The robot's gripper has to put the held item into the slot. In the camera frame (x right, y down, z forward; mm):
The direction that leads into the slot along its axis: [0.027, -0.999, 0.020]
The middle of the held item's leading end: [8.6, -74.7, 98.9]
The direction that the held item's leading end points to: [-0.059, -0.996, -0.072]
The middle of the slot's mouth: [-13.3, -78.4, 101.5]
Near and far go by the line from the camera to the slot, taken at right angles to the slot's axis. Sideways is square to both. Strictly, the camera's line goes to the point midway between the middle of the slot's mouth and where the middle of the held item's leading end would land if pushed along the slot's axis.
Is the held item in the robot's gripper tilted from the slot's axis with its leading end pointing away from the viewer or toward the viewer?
toward
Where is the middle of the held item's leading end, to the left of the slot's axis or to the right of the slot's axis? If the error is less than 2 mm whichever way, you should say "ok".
right
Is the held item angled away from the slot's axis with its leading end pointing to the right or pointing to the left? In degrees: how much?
left, 5 deg
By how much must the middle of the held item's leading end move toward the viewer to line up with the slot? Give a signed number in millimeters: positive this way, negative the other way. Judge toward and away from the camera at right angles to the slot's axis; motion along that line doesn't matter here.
-4
